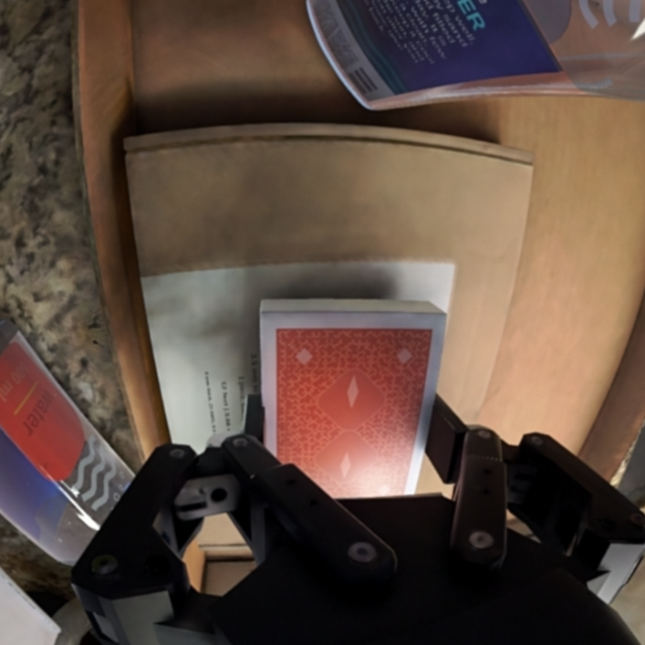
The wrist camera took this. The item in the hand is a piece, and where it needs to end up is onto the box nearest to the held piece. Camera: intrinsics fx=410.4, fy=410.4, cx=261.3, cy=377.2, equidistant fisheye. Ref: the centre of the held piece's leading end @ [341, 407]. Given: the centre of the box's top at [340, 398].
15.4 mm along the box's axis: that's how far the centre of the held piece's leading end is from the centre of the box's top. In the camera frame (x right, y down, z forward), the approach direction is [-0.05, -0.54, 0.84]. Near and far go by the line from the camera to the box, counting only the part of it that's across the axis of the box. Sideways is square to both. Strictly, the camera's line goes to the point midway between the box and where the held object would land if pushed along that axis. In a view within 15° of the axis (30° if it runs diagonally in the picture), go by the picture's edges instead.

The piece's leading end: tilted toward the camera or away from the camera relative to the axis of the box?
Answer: Away
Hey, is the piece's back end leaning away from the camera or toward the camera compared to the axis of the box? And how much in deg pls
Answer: Toward, 10°
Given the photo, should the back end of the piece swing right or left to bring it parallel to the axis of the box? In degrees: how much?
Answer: Right, 1°
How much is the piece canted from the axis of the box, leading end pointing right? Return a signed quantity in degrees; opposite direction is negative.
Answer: 1
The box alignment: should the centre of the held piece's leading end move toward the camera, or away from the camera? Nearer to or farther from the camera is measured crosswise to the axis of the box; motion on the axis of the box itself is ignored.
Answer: Away
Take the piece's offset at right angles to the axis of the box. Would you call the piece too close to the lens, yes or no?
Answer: Yes
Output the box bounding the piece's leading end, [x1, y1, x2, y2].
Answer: [260, 298, 429, 493]
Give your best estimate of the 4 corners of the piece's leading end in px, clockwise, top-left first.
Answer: [260, 298], [429, 300], [399, 489], [264, 493]
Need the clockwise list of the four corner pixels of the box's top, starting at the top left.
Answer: [121, 135], [536, 150], [437, 528], [198, 551]
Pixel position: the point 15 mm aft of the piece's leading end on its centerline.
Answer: [347, 425]
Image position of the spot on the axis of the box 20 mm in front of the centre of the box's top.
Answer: [349, 426]
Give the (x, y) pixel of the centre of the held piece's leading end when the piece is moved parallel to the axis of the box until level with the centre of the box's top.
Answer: [334, 386]
